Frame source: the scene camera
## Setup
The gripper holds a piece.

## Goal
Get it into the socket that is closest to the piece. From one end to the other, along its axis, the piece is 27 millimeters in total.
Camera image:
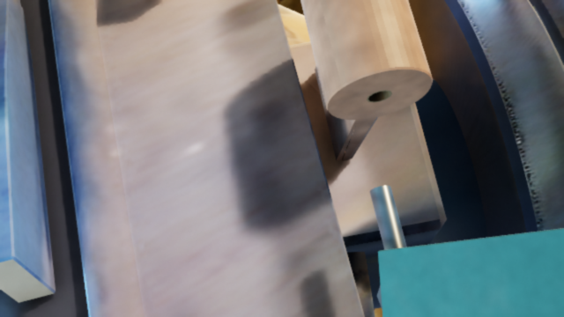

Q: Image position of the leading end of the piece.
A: (380, 189)

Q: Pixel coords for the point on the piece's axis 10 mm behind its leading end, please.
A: (389, 223)

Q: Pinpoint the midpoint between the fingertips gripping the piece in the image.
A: (407, 299)

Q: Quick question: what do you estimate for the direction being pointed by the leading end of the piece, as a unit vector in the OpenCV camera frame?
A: [-0.19, -0.92, 0.34]

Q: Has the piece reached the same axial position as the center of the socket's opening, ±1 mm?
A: no

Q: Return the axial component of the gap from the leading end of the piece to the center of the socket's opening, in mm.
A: 27.5

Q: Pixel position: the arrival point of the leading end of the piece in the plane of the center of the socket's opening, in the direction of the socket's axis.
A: (357, 101)

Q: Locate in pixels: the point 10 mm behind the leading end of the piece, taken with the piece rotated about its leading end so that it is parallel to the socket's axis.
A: (389, 223)
